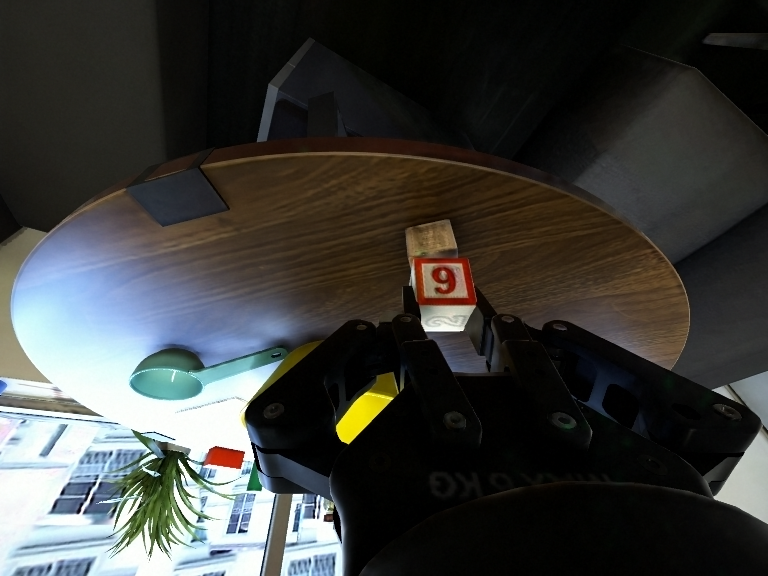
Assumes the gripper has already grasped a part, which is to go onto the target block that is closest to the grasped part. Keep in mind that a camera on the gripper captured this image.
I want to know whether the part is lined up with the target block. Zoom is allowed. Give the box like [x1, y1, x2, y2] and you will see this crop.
[350, 190, 510, 350]
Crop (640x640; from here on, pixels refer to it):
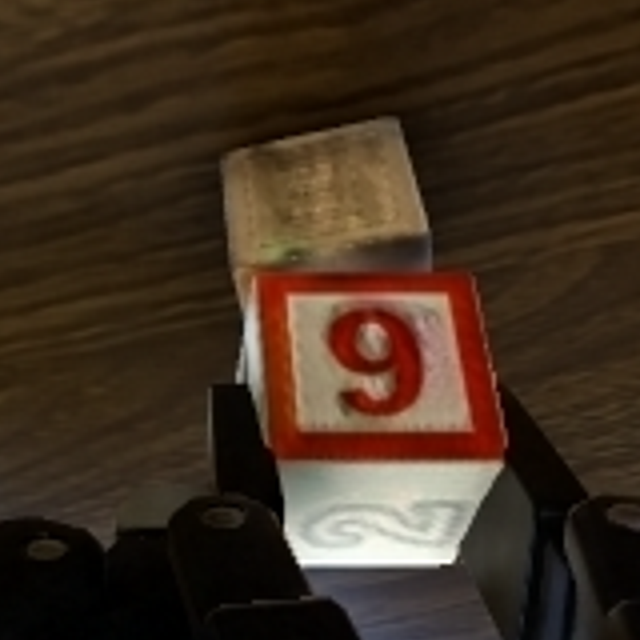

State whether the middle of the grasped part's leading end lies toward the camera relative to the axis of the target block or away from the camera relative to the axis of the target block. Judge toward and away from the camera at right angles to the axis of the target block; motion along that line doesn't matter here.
Toward

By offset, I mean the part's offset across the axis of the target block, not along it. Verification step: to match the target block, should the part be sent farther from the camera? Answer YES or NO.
YES

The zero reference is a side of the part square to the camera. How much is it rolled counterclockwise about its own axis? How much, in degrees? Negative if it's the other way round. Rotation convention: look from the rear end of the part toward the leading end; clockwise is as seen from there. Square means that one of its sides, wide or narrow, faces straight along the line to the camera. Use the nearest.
-13

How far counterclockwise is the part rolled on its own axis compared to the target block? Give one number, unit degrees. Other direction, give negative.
-16

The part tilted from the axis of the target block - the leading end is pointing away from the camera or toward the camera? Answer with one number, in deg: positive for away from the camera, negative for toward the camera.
-9

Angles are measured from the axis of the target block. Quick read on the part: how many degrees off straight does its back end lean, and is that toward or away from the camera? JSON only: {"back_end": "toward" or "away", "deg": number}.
{"back_end": "away", "deg": 9}

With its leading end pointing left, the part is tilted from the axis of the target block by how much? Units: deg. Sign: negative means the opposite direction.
-3
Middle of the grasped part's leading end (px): (345, 334)
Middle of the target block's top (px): (341, 320)
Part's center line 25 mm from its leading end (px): (363, 488)
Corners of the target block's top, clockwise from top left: (228, 270), (431, 229), (445, 366), (263, 399)
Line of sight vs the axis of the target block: 46°
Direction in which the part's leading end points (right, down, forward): [0.00, -0.84, 0.54]
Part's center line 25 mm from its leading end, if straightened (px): (369, 471)
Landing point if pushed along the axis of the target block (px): (339, 301)
